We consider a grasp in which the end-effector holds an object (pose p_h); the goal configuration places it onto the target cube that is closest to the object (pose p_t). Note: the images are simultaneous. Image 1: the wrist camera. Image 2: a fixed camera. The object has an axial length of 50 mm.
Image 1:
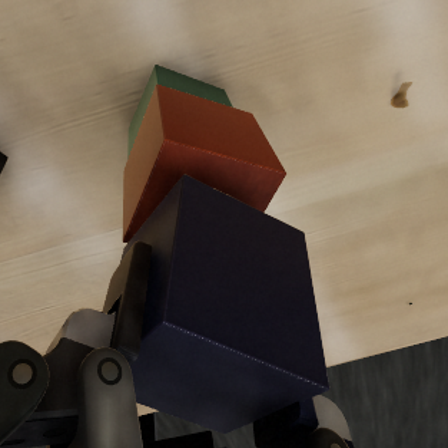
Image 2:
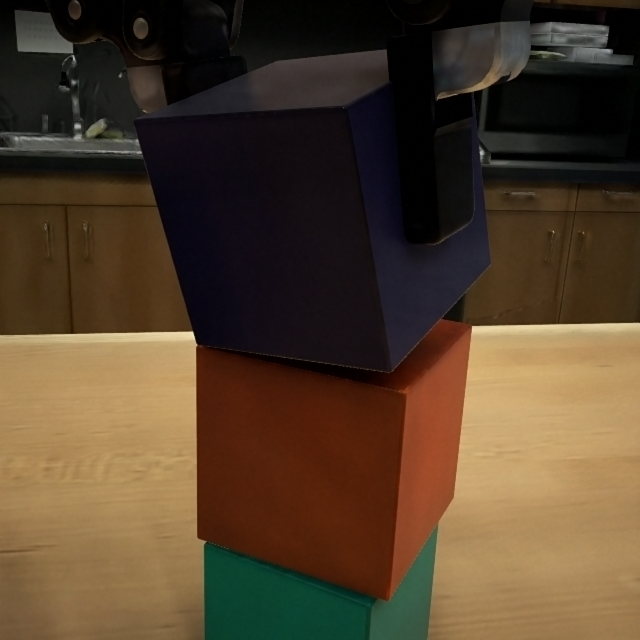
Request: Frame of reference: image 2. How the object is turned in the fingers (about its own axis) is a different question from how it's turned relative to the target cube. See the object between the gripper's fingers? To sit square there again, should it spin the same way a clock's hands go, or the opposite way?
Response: It should spin the opposite way to a clock's hands, by 1.5°.
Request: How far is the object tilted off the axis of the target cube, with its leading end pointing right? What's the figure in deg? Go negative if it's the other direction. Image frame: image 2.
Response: 13.1
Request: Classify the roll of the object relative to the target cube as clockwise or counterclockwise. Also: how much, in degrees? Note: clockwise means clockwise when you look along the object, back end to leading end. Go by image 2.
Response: 7.6° clockwise
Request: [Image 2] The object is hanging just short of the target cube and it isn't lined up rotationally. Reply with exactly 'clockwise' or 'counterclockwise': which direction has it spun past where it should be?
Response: clockwise
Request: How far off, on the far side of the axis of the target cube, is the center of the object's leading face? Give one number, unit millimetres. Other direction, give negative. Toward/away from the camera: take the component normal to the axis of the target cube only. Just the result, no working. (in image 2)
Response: -6.9
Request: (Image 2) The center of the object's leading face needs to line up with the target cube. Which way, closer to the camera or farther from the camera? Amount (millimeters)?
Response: 6.9 mm farther
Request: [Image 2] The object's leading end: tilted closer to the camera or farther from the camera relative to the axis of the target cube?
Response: farther
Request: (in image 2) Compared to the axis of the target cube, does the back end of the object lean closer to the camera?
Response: yes
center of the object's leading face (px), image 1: (208, 239)
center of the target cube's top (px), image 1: (202, 209)
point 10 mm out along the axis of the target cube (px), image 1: (206, 227)
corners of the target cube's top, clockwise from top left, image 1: (164, 138), (289, 173), (233, 266), (120, 243)
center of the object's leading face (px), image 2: (347, 304)
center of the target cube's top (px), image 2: (342, 333)
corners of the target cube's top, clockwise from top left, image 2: (192, 345), (296, 291), (474, 323), (406, 392)
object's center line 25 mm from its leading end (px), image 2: (326, 199)
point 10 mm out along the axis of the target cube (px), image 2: (344, 293)
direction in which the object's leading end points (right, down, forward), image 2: [0.19, 0.88, 0.43]
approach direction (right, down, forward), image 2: [-0.05, 0.95, 0.31]
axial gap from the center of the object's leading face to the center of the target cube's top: 9.4 mm
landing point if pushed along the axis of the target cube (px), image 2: (345, 343)
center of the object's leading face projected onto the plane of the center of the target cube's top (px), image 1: (204, 222)
